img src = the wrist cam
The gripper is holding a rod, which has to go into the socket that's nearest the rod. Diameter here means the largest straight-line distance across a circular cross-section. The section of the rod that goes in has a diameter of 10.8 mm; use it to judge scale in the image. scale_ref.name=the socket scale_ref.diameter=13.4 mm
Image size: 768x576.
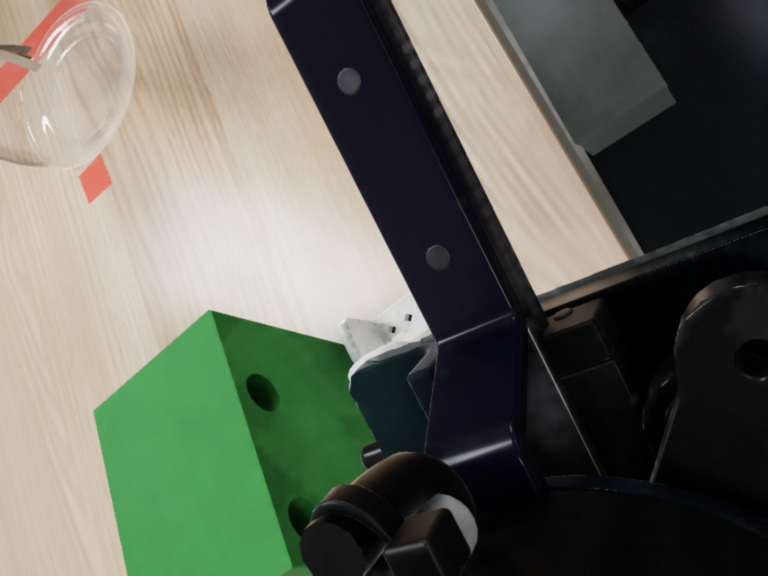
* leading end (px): [364, 459]
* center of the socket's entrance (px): [306, 519]
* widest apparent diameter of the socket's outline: 49 px
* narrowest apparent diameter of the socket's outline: 29 px
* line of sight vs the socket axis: 53.4°
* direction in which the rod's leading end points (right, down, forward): [-0.83, 0.37, 0.43]
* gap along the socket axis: 27.1 mm
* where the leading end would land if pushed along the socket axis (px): [294, 507]
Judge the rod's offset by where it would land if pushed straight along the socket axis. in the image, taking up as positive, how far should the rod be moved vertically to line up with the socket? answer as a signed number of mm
-4.5 mm
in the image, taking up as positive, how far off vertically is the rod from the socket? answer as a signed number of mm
+4.5 mm
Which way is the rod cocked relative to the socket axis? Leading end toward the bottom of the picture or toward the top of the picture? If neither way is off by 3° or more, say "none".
up
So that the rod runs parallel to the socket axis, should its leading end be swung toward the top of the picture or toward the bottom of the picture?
down
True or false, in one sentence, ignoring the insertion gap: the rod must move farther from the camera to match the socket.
True, it must move farther from the camera.
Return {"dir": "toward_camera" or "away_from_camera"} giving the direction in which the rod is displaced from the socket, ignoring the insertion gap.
{"dir": "toward_camera"}
